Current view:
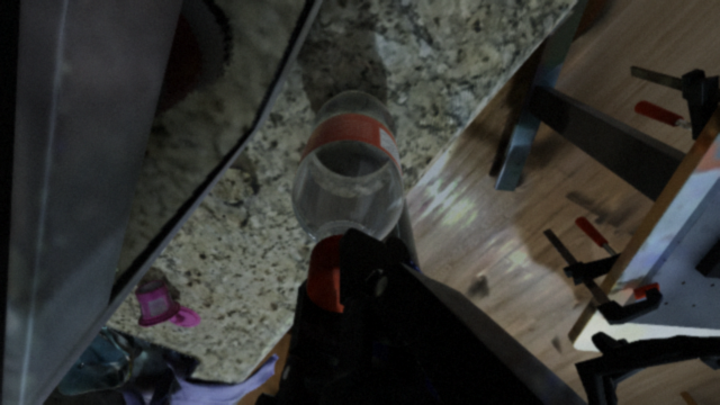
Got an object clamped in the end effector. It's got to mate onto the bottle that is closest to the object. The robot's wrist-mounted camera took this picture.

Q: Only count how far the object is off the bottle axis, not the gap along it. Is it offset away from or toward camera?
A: Toward
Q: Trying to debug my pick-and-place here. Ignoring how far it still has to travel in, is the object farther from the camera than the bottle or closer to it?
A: Closer
